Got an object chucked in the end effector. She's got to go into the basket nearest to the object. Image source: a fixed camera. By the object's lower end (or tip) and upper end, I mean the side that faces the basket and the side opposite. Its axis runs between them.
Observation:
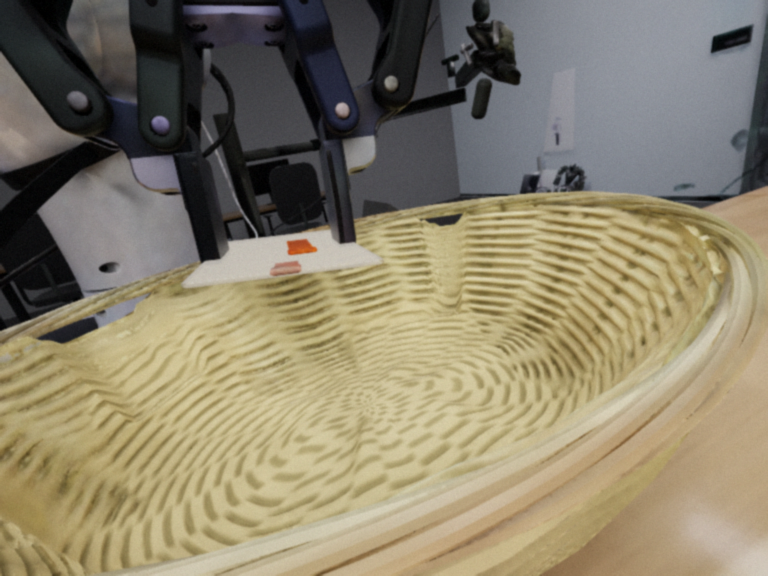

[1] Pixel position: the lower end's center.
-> (283, 251)
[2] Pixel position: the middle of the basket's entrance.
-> (337, 275)
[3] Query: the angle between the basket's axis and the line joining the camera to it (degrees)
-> 73°
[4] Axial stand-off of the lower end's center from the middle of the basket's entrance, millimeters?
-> 6.6 mm
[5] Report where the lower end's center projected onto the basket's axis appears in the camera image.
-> (332, 255)
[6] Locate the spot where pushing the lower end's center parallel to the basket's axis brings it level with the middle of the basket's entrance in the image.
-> (288, 268)
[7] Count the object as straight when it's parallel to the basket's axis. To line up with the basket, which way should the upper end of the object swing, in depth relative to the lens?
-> Toward the lens
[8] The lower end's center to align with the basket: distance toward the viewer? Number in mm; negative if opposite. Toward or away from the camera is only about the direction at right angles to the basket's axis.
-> 24.4
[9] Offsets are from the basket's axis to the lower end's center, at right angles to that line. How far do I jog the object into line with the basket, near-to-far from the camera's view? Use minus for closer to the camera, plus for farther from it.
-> -24.4 mm
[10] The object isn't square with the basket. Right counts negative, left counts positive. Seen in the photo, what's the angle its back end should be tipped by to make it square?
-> 7°
